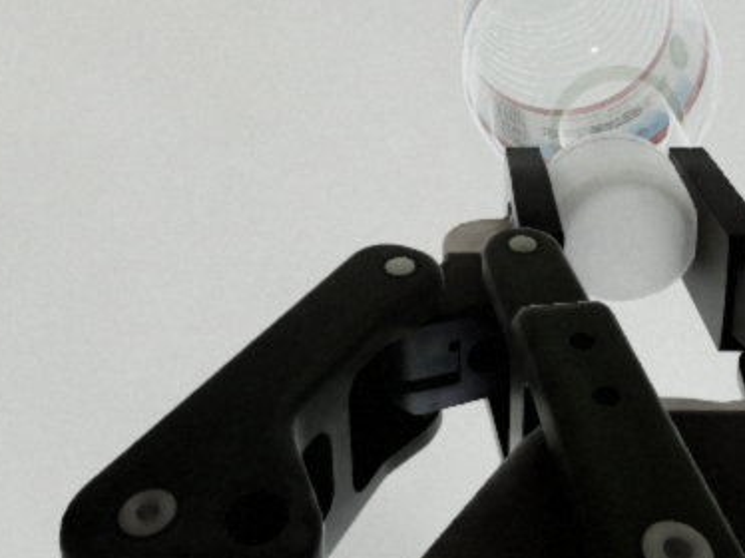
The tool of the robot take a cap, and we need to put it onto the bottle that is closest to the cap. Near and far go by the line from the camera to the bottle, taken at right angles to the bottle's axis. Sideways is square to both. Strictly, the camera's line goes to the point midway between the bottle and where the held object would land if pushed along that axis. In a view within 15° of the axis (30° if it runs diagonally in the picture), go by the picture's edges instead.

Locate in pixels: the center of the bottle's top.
(617, 132)
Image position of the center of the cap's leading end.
(607, 199)
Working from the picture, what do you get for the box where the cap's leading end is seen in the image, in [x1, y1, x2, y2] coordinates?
[534, 132, 680, 262]
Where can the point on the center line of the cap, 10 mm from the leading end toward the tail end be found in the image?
(617, 225)
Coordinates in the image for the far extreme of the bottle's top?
(639, 188)
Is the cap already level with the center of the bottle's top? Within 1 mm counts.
No
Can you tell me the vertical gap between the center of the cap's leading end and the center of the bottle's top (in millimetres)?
19 mm
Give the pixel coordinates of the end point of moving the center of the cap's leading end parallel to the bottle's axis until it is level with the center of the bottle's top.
(590, 153)
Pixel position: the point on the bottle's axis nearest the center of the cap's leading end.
(636, 175)
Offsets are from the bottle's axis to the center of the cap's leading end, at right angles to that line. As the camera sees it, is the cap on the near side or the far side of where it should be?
the far side
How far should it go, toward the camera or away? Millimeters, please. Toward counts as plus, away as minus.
+3 mm
